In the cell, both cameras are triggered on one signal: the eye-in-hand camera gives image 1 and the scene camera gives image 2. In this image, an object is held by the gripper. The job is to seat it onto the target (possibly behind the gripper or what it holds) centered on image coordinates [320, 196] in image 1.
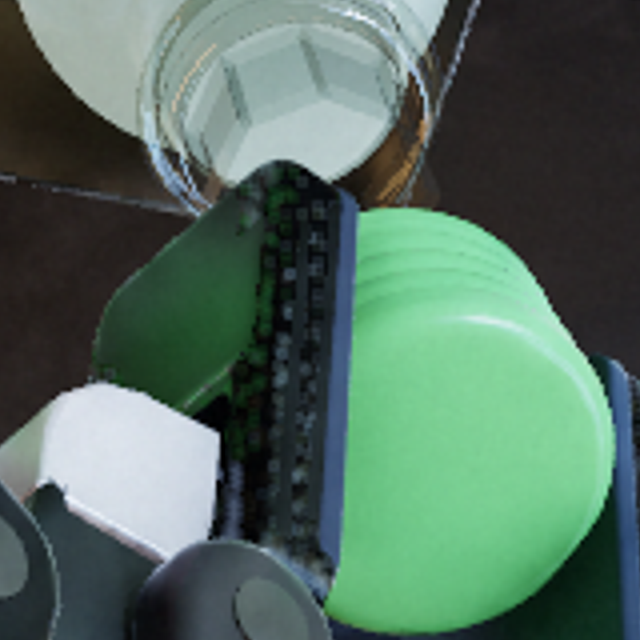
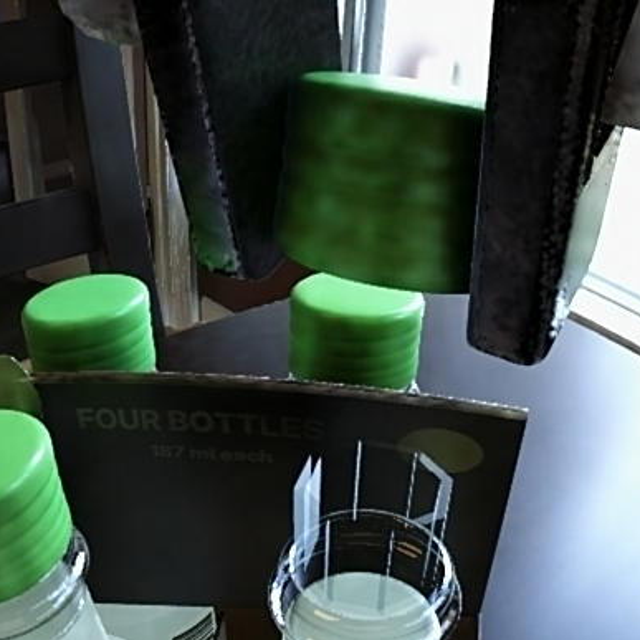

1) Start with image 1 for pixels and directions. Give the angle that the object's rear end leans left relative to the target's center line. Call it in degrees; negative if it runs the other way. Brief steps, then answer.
Leading end at (377, 362)
10 mm back along its center line: (410, 427)
If it were straight, that would be at (399, 429)
The difference has a component of 10.9 px right
At about 14.51 px/mm, that's 10.9 / 14.51 = 0.8 mm
Its rear end leans asin(0.8 / 10) = 5° that way, so its leading end points left
So: -5
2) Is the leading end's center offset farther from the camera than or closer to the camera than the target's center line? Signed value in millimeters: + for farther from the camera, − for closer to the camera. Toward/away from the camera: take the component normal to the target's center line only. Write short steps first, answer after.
Image 1: leading end at (377, 362), target at (320, 196)
Image 2: leading end at (396, 251), target at (374, 483)
Let g be the gap along the axis, d the offset away from image 1's camera, and s the offset to the right in image 1
s ≈ 0.2 mm
In image 1 it looks 12.7 mm out along the axis: 0.42 g + 0.91 d = 12.7
In image 2 it looks 24.7 mm out along the axis: 0.8 g - 0.51 d + 0.33 s = 24.7
Solving: g = 30.7 mm, d = -0.2 mm
So: -0.2
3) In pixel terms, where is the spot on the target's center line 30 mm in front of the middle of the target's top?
(375, 362)
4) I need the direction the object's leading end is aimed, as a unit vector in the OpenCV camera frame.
[-0.18, -0.38, 0.91]
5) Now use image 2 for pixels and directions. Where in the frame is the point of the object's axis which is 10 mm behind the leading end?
(412, 160)
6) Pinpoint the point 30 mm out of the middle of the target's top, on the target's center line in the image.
(395, 258)
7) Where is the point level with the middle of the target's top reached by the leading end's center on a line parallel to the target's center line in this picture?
(374, 481)
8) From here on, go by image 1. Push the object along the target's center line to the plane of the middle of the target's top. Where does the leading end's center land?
(321, 192)
